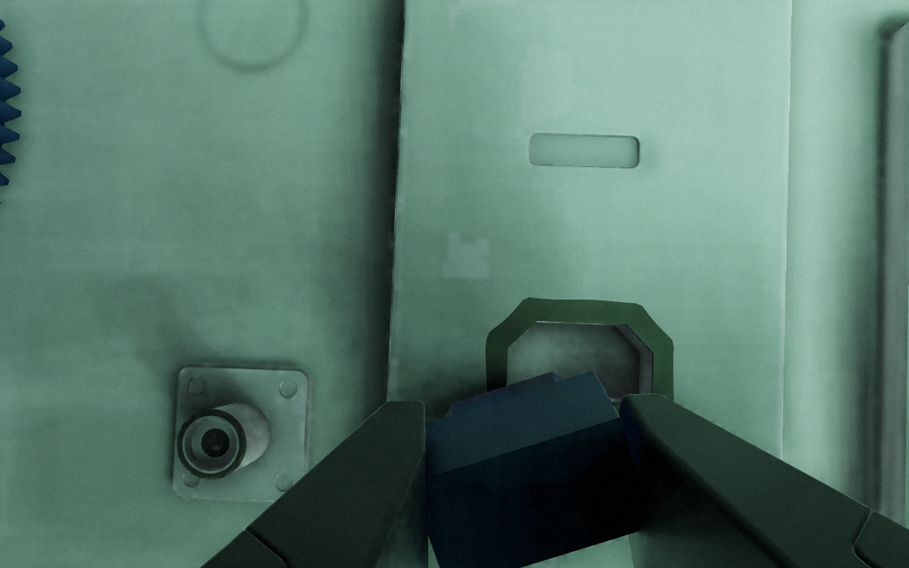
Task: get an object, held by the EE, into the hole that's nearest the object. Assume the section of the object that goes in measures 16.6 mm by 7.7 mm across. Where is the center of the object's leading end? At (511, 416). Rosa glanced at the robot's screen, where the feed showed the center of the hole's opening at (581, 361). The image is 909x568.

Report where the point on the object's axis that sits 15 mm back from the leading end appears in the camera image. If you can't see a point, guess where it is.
(522, 461)

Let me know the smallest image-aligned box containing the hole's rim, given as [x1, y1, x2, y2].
[508, 321, 653, 402]

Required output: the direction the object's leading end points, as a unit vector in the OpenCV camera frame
[-0.02, -0.20, 0.98]

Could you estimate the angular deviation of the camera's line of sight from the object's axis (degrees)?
19

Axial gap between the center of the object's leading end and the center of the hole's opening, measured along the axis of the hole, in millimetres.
Can't tell exactly when looking along the axis: roughly 0 to 8 mm. A look from the side would help.

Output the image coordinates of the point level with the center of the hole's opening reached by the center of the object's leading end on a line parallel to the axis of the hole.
(510, 413)

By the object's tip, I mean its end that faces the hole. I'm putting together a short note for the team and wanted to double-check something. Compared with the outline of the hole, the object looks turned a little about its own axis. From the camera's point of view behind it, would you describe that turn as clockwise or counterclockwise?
Counterclockwise

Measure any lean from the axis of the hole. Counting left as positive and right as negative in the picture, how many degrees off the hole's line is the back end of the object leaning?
-3°

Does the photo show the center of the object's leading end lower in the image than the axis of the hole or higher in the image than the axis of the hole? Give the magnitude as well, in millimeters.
6.6 mm lower

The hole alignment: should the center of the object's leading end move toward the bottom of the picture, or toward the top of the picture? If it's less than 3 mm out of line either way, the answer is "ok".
Up

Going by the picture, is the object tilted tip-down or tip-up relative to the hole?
tip-up

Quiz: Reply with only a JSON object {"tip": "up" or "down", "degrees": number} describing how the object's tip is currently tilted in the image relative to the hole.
{"tip": "up", "degrees": 15}

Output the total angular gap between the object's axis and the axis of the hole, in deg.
15
